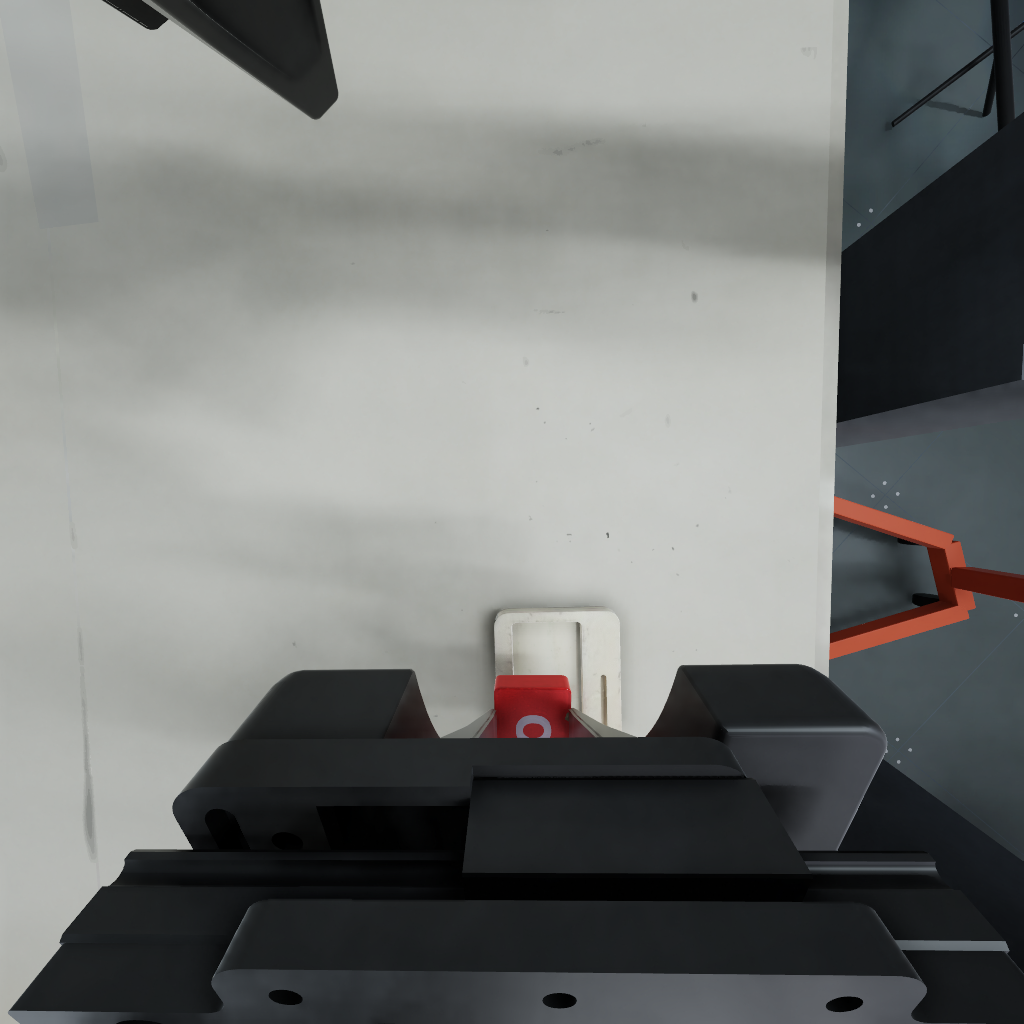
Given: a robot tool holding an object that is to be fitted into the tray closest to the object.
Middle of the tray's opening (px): (548, 691)
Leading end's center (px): (532, 708)
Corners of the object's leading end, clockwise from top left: (495, 674), (568, 674), (568, 742), (496, 742)
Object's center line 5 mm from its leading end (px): (532, 716)
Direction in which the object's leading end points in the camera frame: [0.02, -0.12, 0.99]
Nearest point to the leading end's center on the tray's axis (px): (551, 717)
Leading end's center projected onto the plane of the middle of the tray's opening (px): (531, 683)
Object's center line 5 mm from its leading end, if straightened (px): (532, 716)
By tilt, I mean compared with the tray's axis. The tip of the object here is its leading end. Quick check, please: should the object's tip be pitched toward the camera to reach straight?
No
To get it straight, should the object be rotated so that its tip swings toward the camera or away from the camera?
Away from the camera
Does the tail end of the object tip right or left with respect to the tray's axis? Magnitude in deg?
0°
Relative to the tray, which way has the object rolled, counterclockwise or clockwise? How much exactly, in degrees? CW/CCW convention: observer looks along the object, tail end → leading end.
1° clockwise
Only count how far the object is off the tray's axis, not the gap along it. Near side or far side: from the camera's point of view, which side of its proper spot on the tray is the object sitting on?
Near side
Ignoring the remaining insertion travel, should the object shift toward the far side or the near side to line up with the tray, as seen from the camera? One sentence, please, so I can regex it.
It should shift toward the far side.
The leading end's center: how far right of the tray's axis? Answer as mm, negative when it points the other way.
-8
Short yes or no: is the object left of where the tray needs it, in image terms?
Yes
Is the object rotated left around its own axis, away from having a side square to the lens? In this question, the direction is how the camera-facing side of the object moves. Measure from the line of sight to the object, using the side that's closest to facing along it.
No
